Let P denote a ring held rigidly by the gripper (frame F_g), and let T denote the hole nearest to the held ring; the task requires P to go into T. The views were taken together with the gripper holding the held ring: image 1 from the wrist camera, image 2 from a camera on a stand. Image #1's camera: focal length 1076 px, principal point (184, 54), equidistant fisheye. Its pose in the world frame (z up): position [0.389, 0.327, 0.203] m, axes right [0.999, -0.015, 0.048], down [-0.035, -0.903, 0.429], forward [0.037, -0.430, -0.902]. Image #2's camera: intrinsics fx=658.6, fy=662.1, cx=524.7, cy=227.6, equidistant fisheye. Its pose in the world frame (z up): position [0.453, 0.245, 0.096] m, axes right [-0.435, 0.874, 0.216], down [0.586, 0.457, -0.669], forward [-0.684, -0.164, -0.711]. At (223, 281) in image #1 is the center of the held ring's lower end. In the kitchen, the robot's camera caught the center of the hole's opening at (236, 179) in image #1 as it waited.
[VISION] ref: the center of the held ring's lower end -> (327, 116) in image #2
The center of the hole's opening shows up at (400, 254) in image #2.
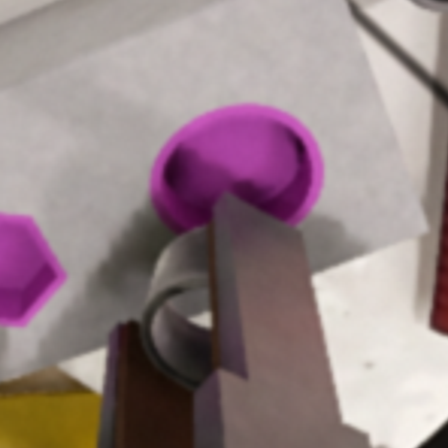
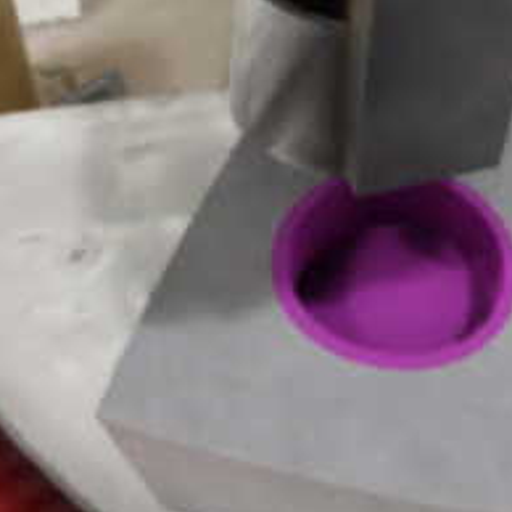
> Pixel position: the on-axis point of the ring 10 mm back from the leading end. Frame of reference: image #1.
(216, 312)

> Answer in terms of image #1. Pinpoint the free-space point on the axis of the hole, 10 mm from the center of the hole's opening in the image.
(241, 208)

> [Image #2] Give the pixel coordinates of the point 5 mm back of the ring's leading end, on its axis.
(335, 81)

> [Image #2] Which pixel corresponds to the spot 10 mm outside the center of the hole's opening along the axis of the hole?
(406, 198)

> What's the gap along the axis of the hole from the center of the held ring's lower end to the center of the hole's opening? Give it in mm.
12.6 mm

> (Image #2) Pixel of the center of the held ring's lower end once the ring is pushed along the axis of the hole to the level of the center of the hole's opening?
(326, 189)

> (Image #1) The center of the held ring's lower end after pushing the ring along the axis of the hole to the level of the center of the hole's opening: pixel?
(218, 242)

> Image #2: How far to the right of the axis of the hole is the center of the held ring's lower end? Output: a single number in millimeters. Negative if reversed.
-10.2

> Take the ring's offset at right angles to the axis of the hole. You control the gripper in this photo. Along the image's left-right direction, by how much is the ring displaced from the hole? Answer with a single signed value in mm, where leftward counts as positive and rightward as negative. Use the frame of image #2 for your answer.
+10.2 mm

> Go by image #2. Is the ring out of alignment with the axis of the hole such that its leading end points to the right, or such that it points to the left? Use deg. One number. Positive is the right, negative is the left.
-10

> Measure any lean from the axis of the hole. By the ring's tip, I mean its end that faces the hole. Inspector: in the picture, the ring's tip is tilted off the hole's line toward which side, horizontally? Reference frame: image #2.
Left

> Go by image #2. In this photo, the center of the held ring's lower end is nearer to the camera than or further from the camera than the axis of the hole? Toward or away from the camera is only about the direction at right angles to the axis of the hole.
Further

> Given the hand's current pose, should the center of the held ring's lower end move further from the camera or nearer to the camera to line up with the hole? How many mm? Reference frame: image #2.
Nearer, 10.8 mm

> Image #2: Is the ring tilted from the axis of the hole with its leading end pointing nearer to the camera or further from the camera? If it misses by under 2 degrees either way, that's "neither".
Nearer

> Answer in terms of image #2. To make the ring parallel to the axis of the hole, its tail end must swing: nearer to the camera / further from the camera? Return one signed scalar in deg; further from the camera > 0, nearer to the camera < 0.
-8
